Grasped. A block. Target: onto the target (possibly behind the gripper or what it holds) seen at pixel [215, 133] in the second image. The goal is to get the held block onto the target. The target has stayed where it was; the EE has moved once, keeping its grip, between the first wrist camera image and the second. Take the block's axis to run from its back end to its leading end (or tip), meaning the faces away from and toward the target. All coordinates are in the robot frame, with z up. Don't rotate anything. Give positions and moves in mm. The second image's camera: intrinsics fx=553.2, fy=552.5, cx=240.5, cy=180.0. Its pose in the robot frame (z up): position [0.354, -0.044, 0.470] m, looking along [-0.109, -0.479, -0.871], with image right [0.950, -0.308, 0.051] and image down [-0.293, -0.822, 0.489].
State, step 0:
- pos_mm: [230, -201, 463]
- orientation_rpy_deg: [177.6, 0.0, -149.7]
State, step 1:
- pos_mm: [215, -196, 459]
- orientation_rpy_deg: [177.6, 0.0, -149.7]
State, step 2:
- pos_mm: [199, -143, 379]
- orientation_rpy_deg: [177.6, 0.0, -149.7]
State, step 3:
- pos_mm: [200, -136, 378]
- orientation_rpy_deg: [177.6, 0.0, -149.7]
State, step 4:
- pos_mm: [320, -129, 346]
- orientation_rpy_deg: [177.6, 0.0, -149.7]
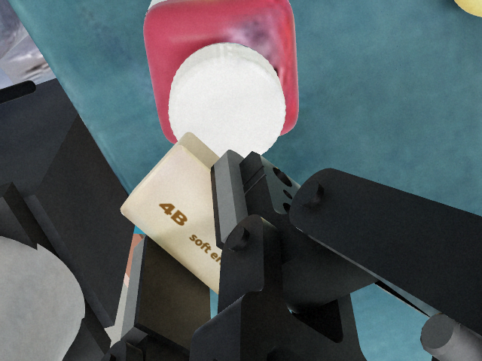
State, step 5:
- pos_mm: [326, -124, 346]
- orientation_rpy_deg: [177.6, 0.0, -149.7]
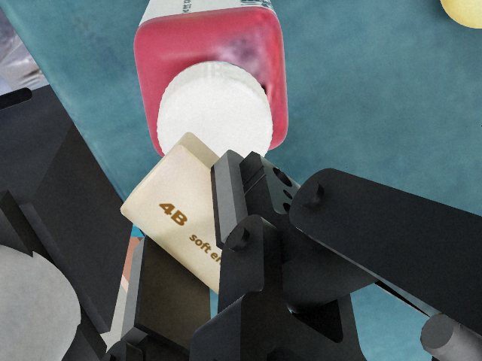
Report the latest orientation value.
[177.6, 0.0, -149.7]
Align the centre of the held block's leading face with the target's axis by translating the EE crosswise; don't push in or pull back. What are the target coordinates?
[329, -116, 346]
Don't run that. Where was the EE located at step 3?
[200, -136, 378]
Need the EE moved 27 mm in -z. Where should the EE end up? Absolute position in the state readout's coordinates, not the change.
[326, -124, 319]
